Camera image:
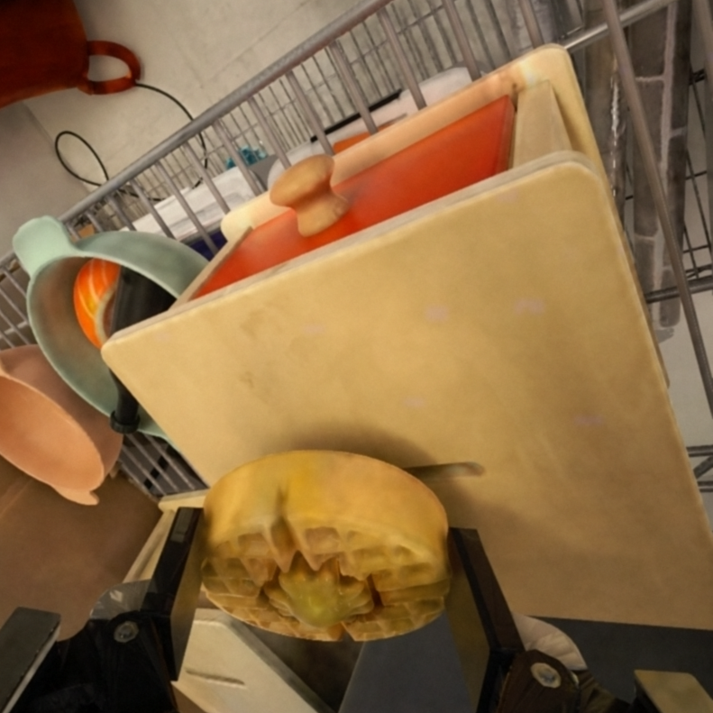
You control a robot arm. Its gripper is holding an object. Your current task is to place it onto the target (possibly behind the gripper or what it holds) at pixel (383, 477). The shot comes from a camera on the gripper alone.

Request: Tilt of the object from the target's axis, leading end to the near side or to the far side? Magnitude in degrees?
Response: Far side, 1.2°
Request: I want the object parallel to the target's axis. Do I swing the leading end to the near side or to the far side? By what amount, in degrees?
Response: Near side, 1.2°
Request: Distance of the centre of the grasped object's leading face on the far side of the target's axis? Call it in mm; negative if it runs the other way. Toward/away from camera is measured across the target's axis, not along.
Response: +10.0
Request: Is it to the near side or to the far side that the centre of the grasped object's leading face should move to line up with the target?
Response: Near side
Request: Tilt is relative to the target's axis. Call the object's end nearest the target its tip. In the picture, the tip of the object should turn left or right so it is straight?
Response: right
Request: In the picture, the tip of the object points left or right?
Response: left
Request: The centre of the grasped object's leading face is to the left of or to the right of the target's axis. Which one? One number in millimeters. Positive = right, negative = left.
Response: -14.5
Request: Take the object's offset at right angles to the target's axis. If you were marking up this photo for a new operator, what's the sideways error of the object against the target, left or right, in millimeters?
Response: Left, 14.5 mm
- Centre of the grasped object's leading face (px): [320, 520]
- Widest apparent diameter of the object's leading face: 238 px
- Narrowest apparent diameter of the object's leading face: 130 px
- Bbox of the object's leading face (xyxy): [206, 446, 443, 576]
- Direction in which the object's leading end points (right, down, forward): [0.12, -0.65, 0.75]
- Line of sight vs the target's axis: 52.5°
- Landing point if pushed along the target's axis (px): [334, 480]
